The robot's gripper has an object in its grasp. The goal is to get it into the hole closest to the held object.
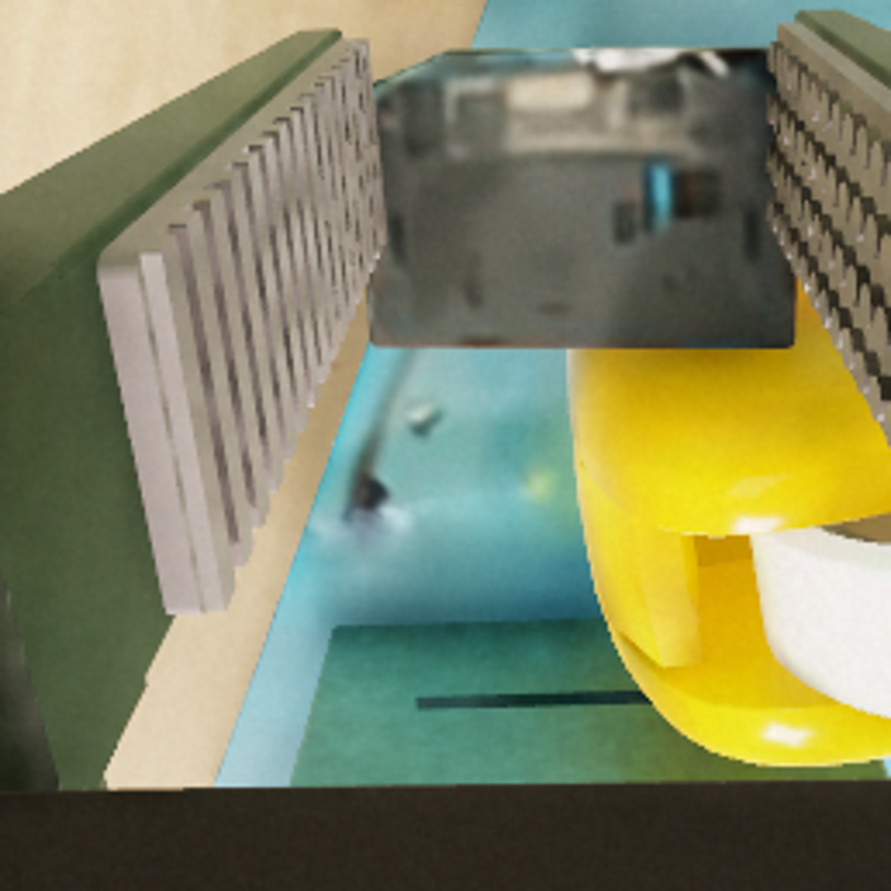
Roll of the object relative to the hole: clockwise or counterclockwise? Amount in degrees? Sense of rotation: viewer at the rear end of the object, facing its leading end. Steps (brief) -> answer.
Across its leading end, its midline runs from (370, 349) to (795, 347)
Matched to the hole, that would run from (365, 356) to (791, 339)
So it's rolled about 7° clockwise
Answer: Clockwise, 7 degrees

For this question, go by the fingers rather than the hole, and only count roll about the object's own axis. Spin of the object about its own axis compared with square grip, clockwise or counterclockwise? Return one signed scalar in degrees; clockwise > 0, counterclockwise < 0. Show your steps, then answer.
Across its leading end, its midline runs from (370, 349) to (795, 347)
Square in the fingers, that would run from (365, 355) to (791, 340)
So it's rolled about 6° clockwise
Answer: 6

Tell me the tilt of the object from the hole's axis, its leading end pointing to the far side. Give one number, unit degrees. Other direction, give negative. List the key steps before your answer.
If it were straight, the object would be seen about 67° from end-on
It's seen about 73° from end-on
Its rear end leans 73 - 67 = 6° to the far side, so its leading end points to the near side
Answer: -6

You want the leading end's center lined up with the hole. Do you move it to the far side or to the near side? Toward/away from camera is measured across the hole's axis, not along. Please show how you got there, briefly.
Leading end at (576, 348), hole at (587, 698)
Gap along the axis ≈ 58.7 mm
Pushed straight in, it lands at (589, 760)
Its miss has a component of 61.5 px to the near side
Scale that way ≈ 5.15 px/mm
Offset = 61.5 / 5.15 = 11.9 mm
Answer: Far side

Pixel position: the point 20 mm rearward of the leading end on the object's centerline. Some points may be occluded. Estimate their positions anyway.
(570, 170)

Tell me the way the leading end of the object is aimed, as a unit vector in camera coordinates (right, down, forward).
[0.05, 0.96, 0.26]
